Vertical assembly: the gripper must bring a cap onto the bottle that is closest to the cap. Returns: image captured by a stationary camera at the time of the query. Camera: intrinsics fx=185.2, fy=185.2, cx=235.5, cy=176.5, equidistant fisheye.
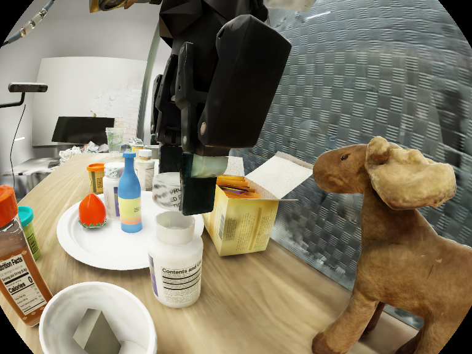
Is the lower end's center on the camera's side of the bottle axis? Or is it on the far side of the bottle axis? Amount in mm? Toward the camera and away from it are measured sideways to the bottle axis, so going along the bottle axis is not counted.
0 mm
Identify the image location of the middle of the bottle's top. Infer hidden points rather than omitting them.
[175, 219]
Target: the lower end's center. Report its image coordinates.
[178, 200]
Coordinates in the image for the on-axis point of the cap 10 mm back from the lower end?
[179, 187]
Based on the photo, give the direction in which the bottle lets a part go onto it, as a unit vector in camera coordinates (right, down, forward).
[-0.14, 0.96, 0.23]
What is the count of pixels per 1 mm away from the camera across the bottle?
0.6
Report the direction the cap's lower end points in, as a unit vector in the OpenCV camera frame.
[-0.14, 0.97, 0.22]
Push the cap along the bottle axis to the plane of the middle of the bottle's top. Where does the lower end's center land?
[177, 219]
